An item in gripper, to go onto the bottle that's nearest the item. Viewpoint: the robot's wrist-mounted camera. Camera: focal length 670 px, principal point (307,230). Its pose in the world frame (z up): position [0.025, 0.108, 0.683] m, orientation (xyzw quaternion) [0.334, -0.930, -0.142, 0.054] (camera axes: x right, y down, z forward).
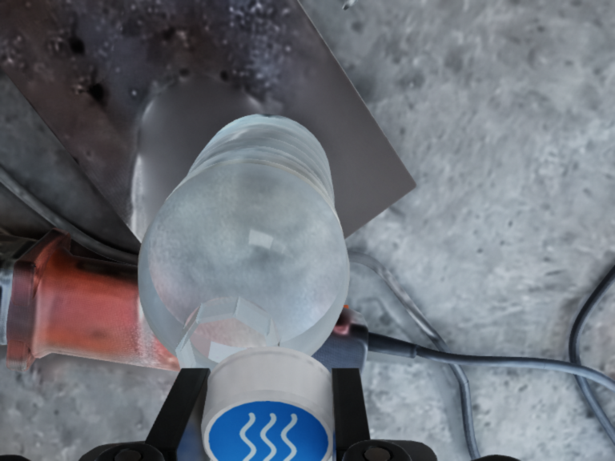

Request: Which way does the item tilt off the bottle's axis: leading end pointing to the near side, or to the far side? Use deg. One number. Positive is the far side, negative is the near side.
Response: -15.4

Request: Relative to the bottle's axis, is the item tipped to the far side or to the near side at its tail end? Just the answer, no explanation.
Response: far side

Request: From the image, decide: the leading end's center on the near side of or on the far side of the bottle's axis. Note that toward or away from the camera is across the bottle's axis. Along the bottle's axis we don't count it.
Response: far side

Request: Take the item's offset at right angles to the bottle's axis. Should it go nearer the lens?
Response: Yes

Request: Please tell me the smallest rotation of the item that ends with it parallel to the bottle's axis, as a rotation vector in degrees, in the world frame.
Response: [13, 9, 0]

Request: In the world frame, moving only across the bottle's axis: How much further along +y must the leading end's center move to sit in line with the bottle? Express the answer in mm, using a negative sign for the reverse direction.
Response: 4.7

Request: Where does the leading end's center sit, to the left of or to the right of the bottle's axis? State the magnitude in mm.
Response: 12.2 mm right

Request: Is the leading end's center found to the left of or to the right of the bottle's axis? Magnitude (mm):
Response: 12.2 mm right

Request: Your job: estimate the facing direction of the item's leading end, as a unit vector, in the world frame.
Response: [0.16, -0.22, -0.96]

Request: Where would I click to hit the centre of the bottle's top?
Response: (226,358)

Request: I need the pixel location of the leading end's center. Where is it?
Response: (271,395)

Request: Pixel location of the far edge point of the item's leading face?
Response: (263,439)

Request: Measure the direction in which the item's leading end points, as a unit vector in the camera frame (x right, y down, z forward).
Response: [0.01, -0.54, 0.84]

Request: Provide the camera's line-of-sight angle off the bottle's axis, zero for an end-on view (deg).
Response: 29.0

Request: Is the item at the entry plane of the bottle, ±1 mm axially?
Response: no

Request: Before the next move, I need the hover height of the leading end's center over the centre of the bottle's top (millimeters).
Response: 11.4

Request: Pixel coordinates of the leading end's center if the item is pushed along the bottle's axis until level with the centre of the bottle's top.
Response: (273,371)

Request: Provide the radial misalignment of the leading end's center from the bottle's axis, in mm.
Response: 12.3
